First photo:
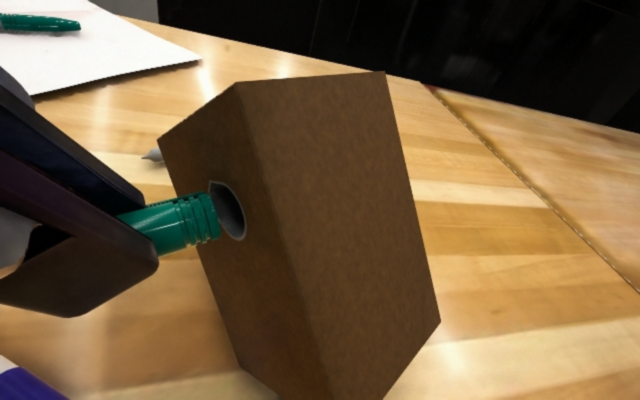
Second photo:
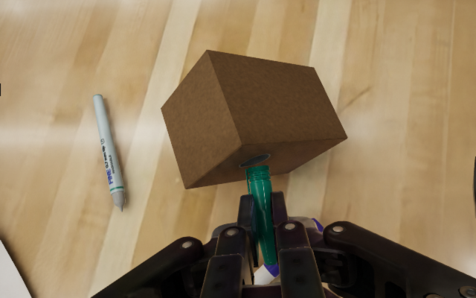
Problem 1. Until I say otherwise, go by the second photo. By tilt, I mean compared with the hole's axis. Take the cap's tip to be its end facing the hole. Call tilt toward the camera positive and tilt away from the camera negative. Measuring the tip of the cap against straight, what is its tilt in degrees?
+8.7°

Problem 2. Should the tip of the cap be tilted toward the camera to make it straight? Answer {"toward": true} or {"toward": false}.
{"toward": false}

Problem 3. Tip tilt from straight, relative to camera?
8.7° toward the camera.

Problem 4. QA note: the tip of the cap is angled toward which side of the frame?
Right

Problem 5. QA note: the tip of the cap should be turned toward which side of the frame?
Left
